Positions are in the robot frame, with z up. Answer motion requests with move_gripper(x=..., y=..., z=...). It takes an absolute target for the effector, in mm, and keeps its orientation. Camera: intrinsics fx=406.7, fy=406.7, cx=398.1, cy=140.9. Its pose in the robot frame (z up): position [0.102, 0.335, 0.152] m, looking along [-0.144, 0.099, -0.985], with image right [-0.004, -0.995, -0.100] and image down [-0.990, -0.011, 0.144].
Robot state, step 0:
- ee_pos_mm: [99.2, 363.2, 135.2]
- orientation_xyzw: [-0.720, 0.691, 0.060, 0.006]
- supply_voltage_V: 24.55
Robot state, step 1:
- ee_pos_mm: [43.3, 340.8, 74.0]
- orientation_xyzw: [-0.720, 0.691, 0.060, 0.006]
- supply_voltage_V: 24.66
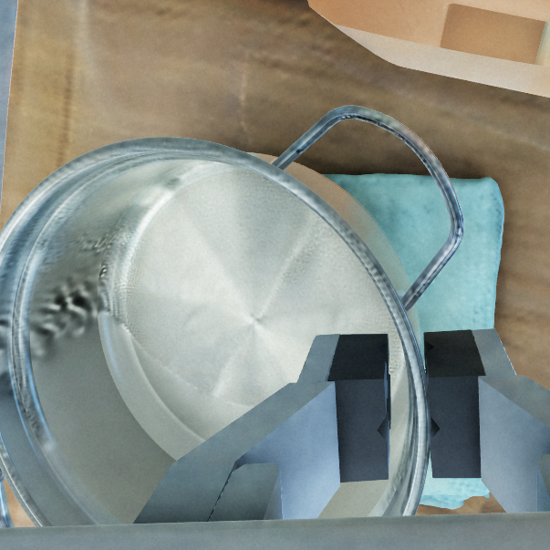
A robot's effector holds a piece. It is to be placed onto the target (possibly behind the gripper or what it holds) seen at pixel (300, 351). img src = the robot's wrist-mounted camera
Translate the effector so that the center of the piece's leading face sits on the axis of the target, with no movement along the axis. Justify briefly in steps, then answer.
Now at [43.3, 340.8, 74.0]
Move by [-15.3, -8.3, 0.0]
x: 43.3 - 15.3 = 28.0
y: 340.8 - 8.3 = 332.5
z: 74.0 + 0.0 = 74.0
=> move_gripper(x=28.0, y=332.5, z=74.0)
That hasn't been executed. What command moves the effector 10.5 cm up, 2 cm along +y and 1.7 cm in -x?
move_gripper(x=26.3, y=360.8, z=179.0)
